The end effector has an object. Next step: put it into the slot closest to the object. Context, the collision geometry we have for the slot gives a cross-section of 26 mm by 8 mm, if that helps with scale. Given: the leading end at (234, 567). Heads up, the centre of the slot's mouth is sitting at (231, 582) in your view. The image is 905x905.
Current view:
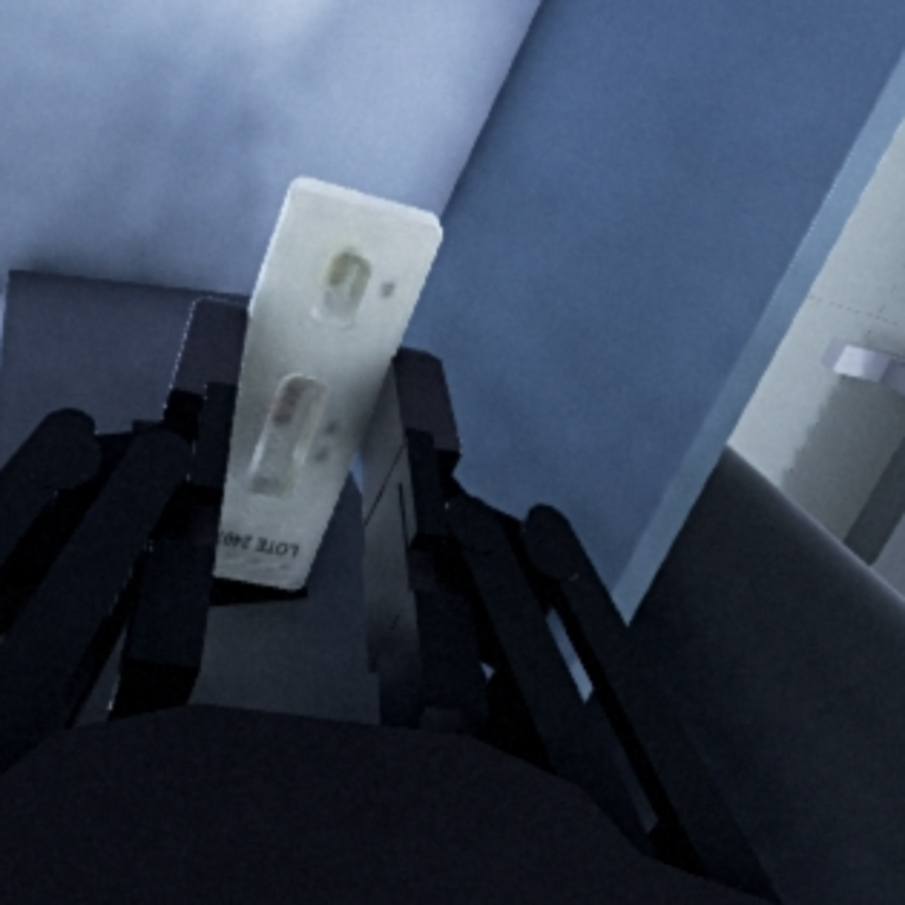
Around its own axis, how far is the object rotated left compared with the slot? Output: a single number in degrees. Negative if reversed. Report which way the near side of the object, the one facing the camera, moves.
17
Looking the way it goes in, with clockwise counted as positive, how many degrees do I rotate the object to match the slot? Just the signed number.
-17
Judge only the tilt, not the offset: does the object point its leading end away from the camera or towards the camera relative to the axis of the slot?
away
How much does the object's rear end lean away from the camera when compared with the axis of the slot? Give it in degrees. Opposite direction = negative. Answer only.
-3
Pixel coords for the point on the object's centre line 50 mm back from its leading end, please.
(330, 308)
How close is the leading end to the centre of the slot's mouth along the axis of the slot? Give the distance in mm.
2.8 mm
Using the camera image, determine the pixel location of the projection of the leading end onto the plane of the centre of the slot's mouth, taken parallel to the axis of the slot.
(229, 581)
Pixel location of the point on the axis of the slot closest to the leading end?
(237, 568)
